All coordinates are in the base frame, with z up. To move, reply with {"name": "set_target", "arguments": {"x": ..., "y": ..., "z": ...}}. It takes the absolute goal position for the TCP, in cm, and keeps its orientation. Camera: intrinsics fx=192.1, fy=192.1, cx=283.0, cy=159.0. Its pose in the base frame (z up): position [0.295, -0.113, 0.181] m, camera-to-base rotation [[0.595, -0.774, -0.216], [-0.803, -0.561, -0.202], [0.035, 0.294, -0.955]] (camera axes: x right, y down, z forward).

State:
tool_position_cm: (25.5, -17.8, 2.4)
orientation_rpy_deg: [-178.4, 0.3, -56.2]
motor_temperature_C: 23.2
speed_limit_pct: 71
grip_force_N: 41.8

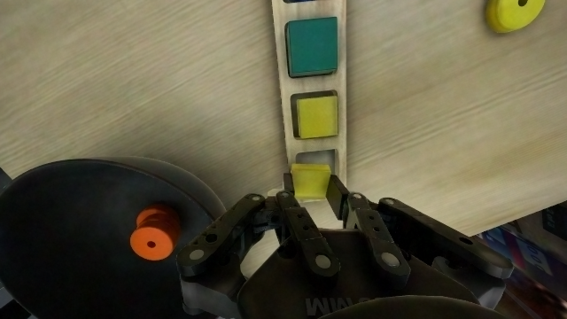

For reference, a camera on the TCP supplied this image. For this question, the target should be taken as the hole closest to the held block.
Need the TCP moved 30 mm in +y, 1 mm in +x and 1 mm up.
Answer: {"name": "set_target", "arguments": {"x": 25.6, "y": -14.8, "z": 2.5}}
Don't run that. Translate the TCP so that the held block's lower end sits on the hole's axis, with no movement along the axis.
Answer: {"name": "set_target", "arguments": {"x": 26.5, "y": -18.3, "z": 2.4}}
